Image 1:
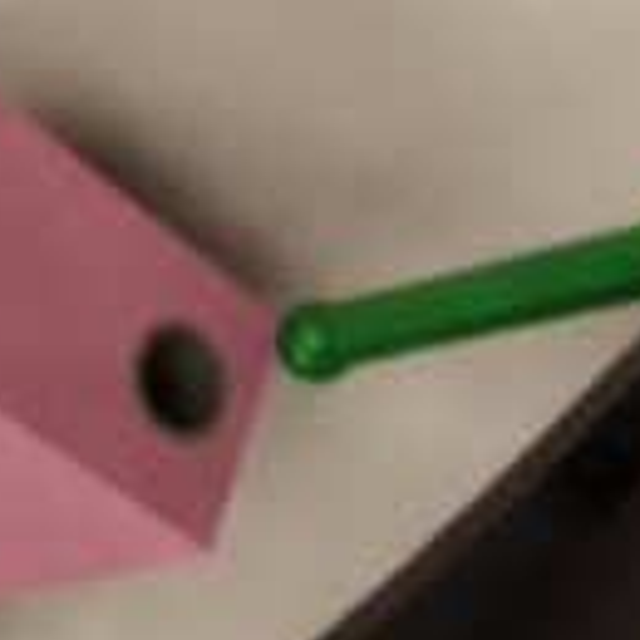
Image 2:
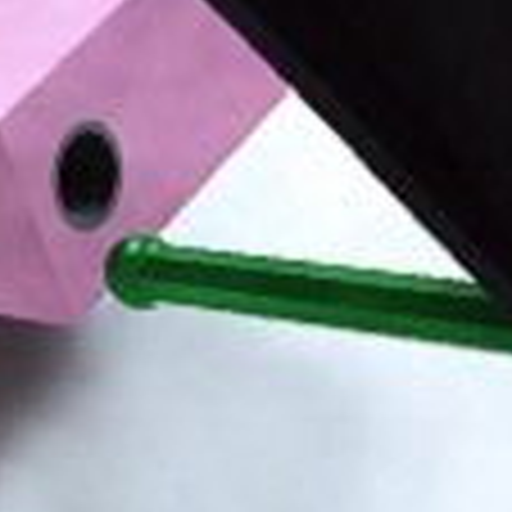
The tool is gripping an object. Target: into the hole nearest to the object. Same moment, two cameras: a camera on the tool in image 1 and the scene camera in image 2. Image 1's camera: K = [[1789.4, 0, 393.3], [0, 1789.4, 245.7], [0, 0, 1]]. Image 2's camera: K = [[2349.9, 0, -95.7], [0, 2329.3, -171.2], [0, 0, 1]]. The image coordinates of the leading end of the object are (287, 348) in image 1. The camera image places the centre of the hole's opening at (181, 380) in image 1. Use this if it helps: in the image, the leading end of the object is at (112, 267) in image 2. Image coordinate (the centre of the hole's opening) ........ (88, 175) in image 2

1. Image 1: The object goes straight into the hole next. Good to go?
No. Shift the object 6.3 mm to the near side. Then slide it straight in.
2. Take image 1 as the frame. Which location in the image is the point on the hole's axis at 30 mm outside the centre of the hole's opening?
(566, 273)
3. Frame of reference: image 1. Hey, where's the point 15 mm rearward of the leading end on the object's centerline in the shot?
(469, 304)
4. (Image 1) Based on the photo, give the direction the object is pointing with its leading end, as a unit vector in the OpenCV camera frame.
[-0.75, 0.21, 0.63]
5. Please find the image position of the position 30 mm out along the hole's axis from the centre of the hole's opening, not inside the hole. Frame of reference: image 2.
(455, 214)
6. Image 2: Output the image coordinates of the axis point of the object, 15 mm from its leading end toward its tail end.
(286, 291)
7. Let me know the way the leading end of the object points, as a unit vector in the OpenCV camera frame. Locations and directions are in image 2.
[-0.70, 0.03, 0.72]
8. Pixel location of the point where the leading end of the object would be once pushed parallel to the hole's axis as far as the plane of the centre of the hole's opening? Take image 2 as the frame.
(73, 262)
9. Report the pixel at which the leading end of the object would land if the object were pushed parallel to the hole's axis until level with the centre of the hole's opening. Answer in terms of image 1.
(248, 359)
